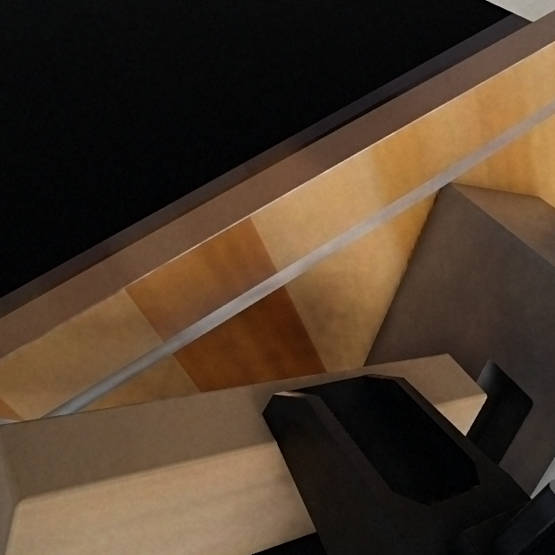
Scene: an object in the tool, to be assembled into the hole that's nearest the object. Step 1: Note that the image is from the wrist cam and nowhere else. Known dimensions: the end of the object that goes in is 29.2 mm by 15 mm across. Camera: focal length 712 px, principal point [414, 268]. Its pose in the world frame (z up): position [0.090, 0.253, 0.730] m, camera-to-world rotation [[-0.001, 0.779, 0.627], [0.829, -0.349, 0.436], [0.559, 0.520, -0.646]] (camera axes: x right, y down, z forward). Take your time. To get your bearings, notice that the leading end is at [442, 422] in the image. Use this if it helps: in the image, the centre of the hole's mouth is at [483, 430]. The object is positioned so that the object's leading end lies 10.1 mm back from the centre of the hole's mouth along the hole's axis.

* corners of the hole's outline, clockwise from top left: [489, 357], [534, 402], [476, 502], [437, 454]
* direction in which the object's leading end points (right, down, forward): [0.73, 0.00, 0.68]
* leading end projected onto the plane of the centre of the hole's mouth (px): [473, 417]
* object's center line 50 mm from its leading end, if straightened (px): [240, 453]
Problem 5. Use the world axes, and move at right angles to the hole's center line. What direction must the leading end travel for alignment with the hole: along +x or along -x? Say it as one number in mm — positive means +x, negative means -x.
0.3
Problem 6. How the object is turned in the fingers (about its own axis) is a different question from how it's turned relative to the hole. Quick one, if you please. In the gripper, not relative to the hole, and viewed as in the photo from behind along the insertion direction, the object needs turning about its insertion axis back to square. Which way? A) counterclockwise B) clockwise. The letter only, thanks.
B
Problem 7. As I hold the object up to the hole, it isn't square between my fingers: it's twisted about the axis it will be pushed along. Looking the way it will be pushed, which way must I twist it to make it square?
Clockwise
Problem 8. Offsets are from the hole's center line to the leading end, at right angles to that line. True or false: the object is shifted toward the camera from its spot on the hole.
False
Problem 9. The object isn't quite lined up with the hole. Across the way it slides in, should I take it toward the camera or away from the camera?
toward
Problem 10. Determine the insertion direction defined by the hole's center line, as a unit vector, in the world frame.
[0.45, 0.89, 0.00]
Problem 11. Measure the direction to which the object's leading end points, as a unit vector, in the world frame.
[0.42, 0.91, -0.03]
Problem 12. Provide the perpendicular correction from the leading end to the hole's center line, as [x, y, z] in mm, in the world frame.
[0.3, -0.1, 4.0]
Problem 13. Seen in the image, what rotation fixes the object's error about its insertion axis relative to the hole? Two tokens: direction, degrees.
anticlockwise 2
